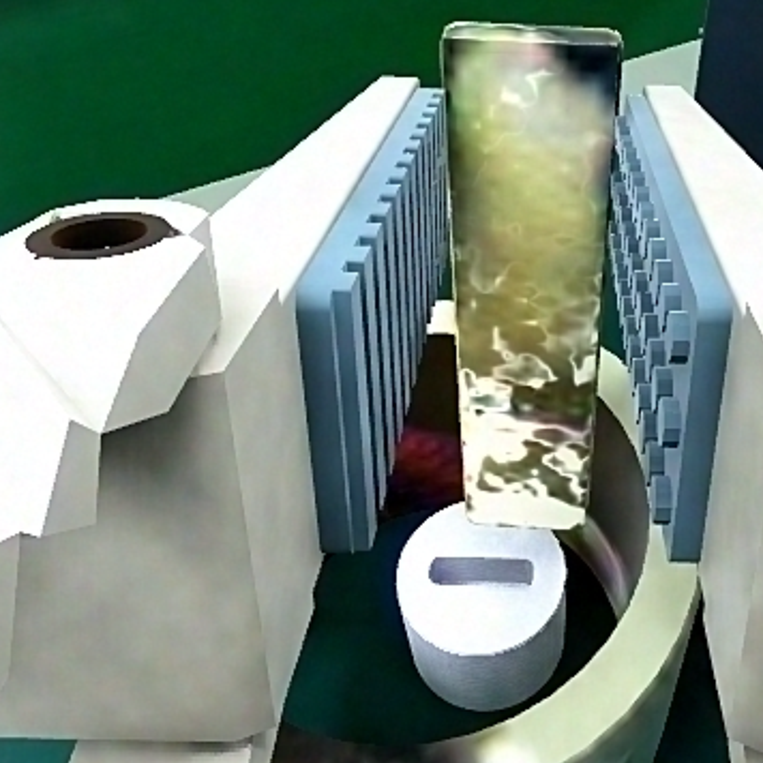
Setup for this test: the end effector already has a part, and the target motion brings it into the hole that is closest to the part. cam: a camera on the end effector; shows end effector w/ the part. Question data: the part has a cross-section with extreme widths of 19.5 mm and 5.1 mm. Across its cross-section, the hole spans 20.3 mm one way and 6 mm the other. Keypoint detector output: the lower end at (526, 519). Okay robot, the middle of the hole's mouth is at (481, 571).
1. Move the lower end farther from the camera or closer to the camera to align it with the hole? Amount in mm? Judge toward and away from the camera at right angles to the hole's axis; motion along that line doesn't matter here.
Farther, 7.9 mm
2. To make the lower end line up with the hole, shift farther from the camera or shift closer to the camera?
Farther
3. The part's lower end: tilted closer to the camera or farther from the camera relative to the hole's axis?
Closer
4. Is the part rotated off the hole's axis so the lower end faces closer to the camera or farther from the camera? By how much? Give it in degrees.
Closer, 8 degrees
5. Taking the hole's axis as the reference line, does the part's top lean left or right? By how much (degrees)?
Right, 2 degrees
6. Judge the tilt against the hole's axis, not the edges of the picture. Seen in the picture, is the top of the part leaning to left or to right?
right
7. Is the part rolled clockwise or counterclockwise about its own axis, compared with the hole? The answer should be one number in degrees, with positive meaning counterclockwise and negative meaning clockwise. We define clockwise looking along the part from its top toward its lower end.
-2
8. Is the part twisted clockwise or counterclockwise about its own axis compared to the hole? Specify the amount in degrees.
Clockwise, 2 degrees
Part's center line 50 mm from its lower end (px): (529, 268)
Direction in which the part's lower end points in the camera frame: [-0.02, 0.77, 0.64]
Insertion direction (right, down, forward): [-0.01, 0.67, 0.74]
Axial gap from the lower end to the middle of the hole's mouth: 31.3 mm
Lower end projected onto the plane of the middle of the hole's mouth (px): (529, 606)
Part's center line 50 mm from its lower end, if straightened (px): (520, 305)
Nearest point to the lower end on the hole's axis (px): (472, 482)
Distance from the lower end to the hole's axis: 11.6 mm
